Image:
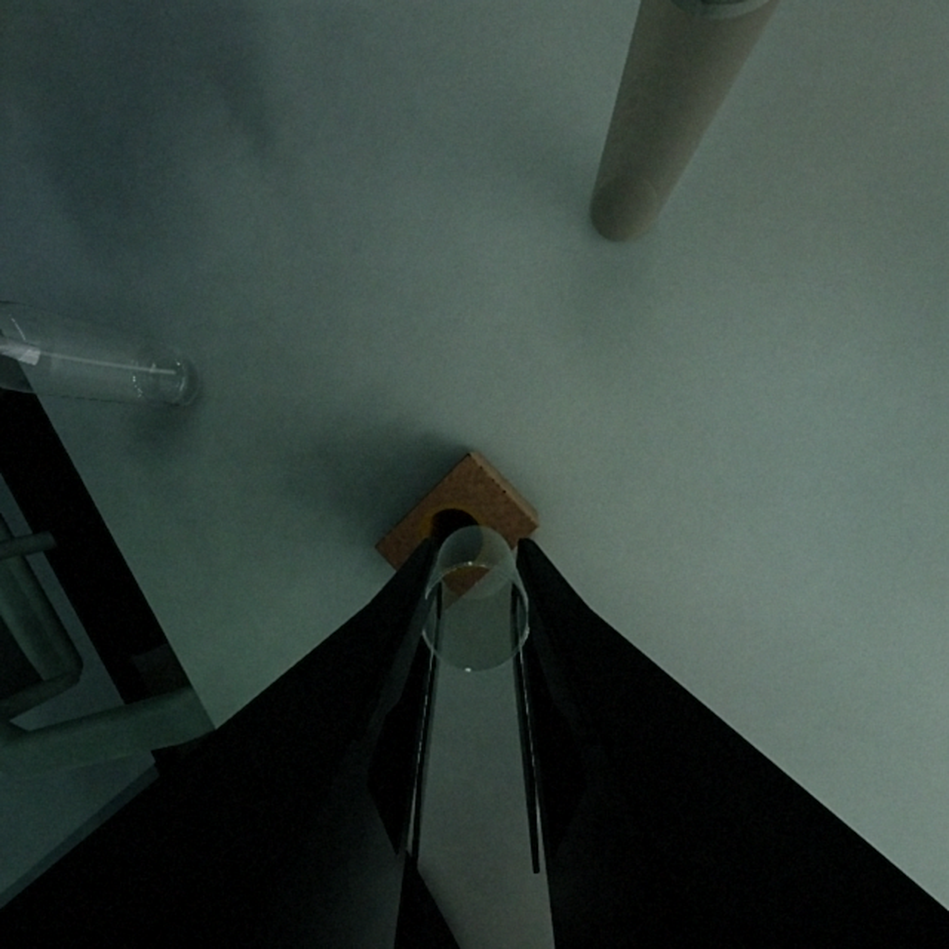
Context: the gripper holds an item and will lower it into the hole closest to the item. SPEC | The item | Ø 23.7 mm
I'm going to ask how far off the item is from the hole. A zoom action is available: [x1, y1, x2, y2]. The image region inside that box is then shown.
[380, 460, 570, 650]
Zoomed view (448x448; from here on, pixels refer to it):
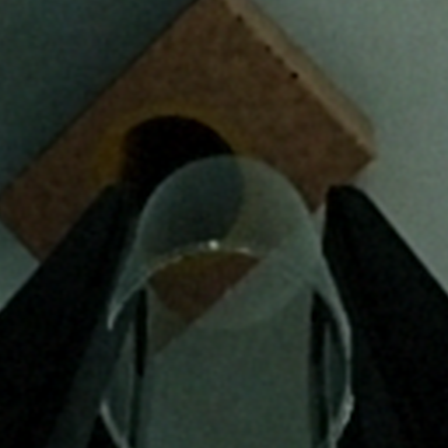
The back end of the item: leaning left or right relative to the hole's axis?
right
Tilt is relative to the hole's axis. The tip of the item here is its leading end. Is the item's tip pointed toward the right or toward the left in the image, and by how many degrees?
Toward the left, 9°
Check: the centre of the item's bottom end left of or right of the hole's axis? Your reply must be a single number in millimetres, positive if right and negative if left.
13.2
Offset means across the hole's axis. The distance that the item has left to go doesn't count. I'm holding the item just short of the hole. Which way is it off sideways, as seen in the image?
Right.
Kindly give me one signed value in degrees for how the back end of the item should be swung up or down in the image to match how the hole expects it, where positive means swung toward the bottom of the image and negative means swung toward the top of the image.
+3°
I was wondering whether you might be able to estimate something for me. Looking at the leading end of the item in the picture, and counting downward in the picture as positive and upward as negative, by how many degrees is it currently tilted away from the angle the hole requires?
+3°
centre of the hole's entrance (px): (172, 187)
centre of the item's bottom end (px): (225, 242)
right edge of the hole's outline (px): (244, 190)
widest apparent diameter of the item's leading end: 176 px
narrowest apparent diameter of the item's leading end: 173 px
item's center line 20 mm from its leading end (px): (225, 292)
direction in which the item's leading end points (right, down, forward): [0.00, -0.03, 1.00]
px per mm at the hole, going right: 5.8
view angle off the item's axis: 16°
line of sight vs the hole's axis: 19°
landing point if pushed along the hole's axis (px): (249, 189)
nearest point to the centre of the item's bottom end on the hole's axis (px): (131, 238)
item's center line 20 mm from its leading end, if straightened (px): (198, 301)
